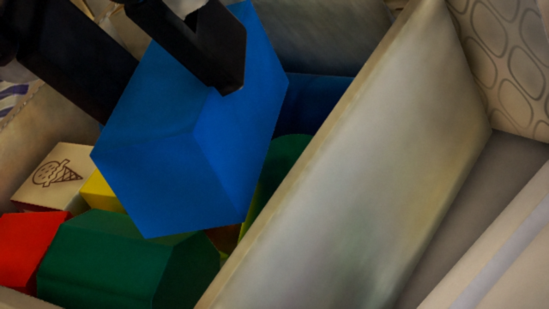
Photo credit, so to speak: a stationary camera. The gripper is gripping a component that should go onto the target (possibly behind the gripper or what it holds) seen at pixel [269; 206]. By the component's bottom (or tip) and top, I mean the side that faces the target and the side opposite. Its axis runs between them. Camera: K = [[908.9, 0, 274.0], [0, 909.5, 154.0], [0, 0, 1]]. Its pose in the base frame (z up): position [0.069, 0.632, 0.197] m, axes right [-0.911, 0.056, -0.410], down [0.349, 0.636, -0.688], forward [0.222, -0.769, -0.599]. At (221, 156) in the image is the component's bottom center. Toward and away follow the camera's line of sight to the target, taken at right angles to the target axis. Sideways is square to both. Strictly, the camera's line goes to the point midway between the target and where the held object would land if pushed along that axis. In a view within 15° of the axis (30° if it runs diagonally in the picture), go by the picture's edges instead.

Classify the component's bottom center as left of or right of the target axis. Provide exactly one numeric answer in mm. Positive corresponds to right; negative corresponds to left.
-3.7
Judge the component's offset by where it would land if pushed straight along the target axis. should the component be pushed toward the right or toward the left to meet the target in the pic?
toward the right
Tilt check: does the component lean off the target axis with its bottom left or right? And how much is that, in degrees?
3° left
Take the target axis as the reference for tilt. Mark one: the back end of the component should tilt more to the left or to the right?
left
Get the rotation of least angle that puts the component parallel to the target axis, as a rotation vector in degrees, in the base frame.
[-4, 2, 0]
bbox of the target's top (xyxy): [234, 133, 300, 290]
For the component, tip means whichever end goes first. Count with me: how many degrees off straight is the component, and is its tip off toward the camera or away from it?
4 degrees, toward the camera.
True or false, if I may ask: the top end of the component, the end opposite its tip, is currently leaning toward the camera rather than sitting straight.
False
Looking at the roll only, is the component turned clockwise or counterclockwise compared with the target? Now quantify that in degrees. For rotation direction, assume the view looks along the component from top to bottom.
1° clockwise
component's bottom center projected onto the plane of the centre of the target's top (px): (253, 205)
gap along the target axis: 20.6 mm
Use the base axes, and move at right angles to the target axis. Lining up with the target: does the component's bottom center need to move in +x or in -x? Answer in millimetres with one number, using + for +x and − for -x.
-4.8
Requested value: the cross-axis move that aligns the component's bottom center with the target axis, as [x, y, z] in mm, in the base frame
[-4.8, 2.6, 0.0]
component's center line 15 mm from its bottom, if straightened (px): (196, 116)
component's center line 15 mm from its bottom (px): (198, 113)
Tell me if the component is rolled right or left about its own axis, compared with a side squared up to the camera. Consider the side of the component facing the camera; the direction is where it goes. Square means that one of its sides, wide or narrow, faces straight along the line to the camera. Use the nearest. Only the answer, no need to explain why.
left
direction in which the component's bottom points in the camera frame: [0.39, 0.75, 0.54]
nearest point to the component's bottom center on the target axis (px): (238, 155)
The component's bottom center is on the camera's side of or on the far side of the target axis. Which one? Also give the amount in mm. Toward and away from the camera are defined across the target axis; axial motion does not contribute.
4.0 mm to the far side
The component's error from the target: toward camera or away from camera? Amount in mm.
Away from camera, 4.0 mm.
